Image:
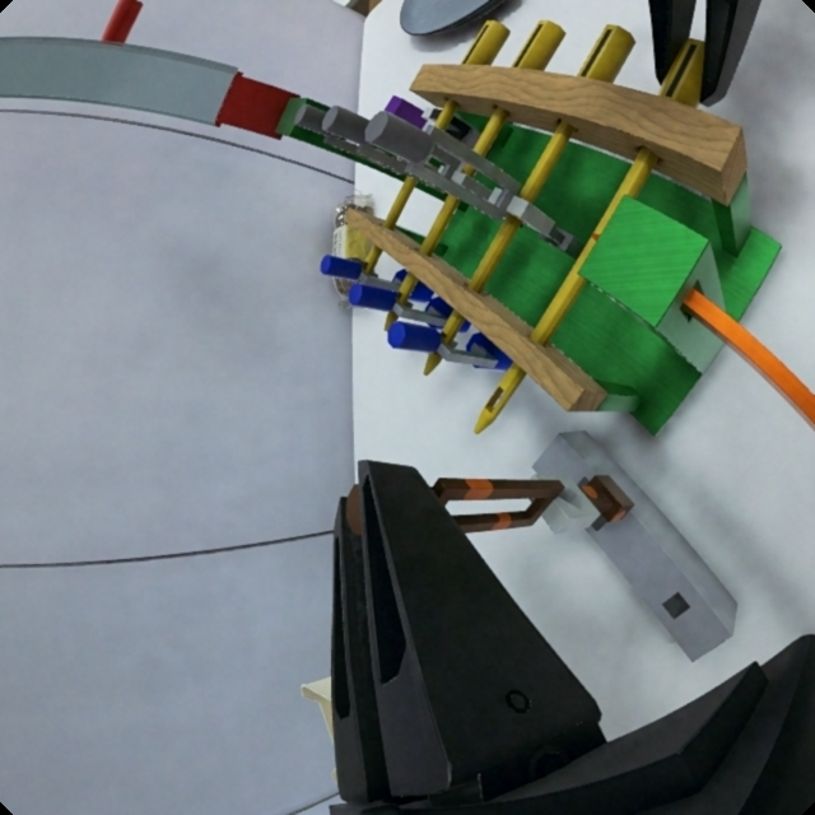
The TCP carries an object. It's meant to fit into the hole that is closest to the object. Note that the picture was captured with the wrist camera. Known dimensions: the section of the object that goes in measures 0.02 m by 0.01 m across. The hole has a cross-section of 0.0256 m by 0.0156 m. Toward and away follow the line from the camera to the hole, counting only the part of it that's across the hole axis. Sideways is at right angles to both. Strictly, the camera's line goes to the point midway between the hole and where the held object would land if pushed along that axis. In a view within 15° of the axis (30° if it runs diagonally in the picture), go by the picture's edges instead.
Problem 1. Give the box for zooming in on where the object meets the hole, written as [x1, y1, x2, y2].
[510, 390, 710, 590]
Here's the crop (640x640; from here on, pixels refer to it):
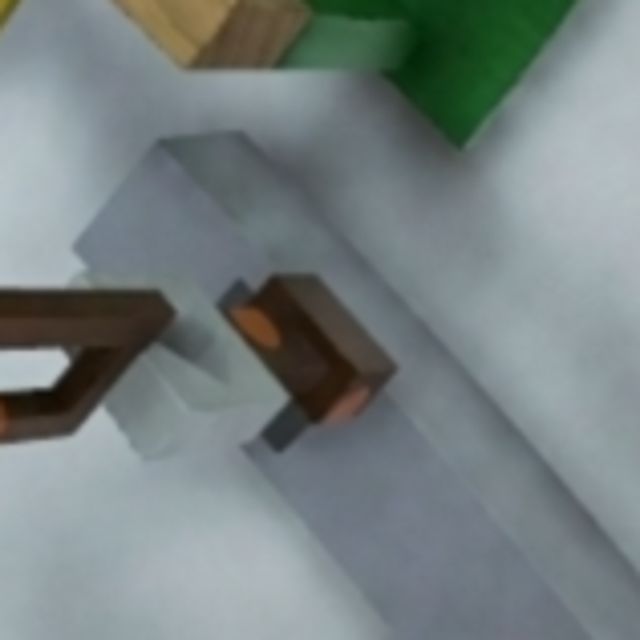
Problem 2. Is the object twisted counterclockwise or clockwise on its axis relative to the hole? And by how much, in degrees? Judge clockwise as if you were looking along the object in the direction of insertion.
Counterclockwise, 3.1 degrees
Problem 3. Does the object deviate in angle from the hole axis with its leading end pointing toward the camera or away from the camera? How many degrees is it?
Toward, 2.0 degrees
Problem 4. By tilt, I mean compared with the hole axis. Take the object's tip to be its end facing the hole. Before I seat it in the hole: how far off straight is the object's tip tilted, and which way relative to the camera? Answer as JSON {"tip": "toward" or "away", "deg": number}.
{"tip": "toward", "deg": 2.0}
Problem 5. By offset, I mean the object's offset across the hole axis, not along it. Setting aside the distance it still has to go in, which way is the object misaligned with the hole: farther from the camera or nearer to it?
Nearer
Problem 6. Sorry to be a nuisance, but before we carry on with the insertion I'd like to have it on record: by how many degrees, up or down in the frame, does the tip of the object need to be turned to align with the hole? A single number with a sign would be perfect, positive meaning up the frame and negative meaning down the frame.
+10.4°
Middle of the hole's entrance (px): [260, 366]
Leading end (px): [337, 344]
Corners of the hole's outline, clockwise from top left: [239, 276], [343, 392], [278, 456], [180, 341]
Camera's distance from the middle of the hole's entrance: 20.8 cm
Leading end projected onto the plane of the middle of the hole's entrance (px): [356, 332]
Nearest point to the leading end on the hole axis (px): [236, 379]
